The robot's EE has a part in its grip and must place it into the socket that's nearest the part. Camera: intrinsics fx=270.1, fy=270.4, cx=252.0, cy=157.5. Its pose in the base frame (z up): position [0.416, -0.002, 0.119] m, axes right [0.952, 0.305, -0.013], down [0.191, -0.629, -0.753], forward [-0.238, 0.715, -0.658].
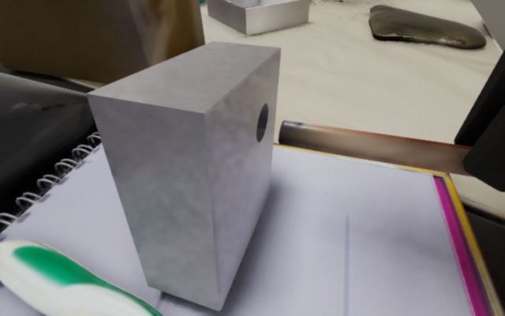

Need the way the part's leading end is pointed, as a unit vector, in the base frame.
[-1.00, 0.02, -0.03]
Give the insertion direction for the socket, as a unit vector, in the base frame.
[-1.00, 0.00, 0.00]
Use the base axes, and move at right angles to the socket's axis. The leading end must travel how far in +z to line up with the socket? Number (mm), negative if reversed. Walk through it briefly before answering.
Move down in the image ≈ -2.0 mm, along [0.00, -0.58, -0.82]
Move away from the camera ≈ -3.4 mm, along [0.00, 0.82, -0.58]
z: -2.0 × -0.82 + -3.4 × -0.58 = 3.6 mm
=> 3.6
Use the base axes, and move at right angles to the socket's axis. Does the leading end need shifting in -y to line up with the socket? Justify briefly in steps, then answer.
Move down in the image ≈ -2.0 mm, along [0.00, -0.58, -0.82]
Move away from the camera ≈ -3.4 mm, along [0.00, 0.82, -0.58]
y: -2.0 × -0.58 + -3.4 × 0.82 = -1.6 mm
=> yes
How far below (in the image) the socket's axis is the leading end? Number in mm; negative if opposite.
2.0
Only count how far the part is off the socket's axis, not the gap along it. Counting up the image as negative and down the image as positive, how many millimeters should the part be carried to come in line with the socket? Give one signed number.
-2.0 mm
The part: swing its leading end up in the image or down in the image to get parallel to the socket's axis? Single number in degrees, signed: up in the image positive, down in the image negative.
1
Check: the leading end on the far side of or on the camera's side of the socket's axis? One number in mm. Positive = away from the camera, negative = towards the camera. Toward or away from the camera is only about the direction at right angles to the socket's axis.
3.4
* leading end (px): (281,132)
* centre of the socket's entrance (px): (262,123)
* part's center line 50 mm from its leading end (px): (437,156)
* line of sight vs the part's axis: 79°
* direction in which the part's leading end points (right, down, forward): [-0.94, -0.18, 0.27]
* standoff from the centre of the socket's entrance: 6.8 mm
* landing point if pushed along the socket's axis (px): (263,128)
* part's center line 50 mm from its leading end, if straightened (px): (434,158)
